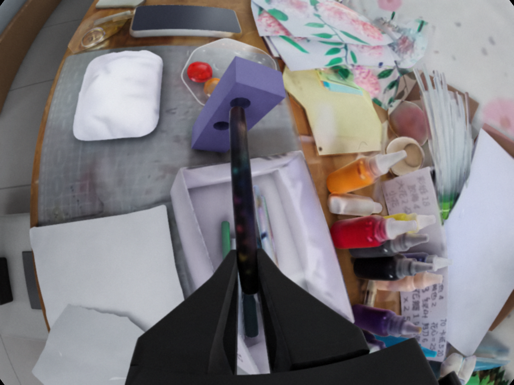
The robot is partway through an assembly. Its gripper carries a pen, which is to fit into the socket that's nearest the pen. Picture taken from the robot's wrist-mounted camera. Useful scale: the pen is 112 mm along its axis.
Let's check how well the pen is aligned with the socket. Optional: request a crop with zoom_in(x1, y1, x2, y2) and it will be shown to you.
zoom_in(190, 70, 310, 190)
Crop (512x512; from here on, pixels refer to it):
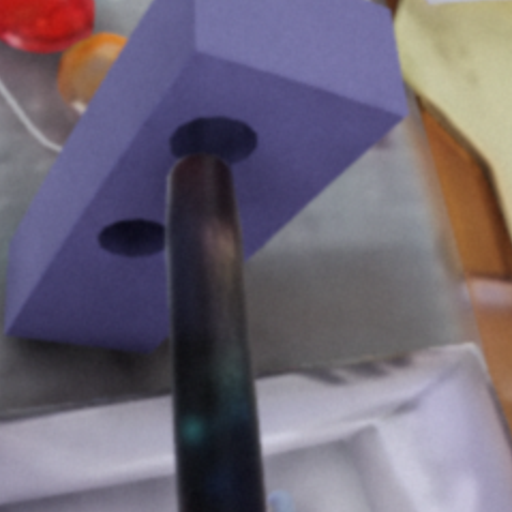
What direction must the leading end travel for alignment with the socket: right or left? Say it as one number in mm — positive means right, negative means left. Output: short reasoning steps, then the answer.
Leading end at (199, 163), socket at (213, 143)
Gap along the axis ≈ 6.9 mm
Pushed straight in, it lands at (198, 127)
Its miss has a component of 14.2 px left
Scale that way ≈ 6.43 px/mm
Offset = 14.2 / 6.43 = 2.2 mm
Final answer: 2.2
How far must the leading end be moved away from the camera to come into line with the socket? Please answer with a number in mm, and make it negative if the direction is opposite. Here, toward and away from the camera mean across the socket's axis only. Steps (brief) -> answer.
Leading end at (199, 163), socket at (213, 143)
Gap along the axis ≈ 6.9 mm
Pushed straight in, it lands at (198, 127)
Its miss has a component of 16.4 px towards the camera
Scale that way ≈ 3.72 px/mm
Offset = 16.4 / 3.72 = 4.4 mm
Final answer: 4.4
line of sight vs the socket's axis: 54 degrees
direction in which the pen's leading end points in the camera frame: [-0.09, -0.97, 0.22]
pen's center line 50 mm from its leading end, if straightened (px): (212, 482)
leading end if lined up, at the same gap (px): (214, 178)
